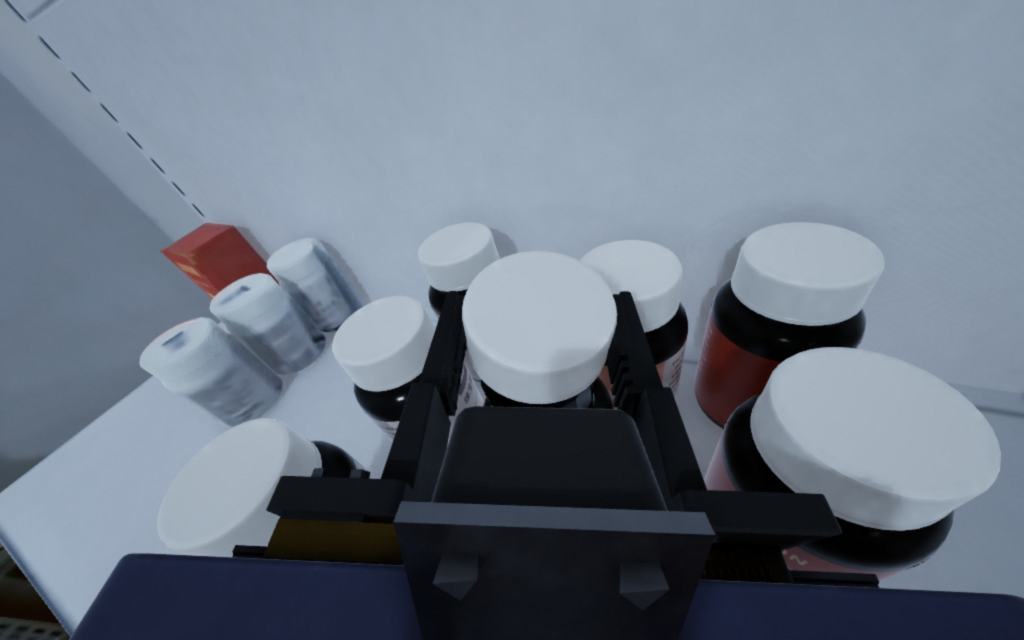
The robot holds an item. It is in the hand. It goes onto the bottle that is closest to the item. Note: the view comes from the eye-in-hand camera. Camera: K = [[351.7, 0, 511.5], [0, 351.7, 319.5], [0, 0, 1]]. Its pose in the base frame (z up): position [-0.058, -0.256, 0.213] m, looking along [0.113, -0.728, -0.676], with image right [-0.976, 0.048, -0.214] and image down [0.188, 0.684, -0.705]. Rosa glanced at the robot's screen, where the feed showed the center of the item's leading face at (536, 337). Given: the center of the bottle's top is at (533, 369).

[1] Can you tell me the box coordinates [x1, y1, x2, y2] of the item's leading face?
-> [467, 285, 607, 404]

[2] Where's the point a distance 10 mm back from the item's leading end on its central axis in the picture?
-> (537, 321)

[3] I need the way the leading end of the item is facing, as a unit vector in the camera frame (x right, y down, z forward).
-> [0.02, 0.58, 0.81]

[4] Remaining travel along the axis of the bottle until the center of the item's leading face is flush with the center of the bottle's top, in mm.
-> 17.6 mm

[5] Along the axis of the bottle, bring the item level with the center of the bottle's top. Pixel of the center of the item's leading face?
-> (544, 369)

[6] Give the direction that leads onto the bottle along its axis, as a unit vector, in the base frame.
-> [0.00, 0.00, -1.00]

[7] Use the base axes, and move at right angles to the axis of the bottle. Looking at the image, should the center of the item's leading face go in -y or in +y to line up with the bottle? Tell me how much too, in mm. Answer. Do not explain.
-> 1.0 mm -y

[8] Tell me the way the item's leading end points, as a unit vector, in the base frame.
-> [0.18, -0.19, -0.97]

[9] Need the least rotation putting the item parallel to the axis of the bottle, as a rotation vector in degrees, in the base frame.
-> [11, 10, 0]

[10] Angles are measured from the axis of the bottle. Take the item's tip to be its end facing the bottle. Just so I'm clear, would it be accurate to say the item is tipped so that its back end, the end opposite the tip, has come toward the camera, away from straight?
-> Yes

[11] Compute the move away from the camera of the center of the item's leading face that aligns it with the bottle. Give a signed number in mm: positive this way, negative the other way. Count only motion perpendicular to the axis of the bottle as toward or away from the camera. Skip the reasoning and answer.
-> 1.4
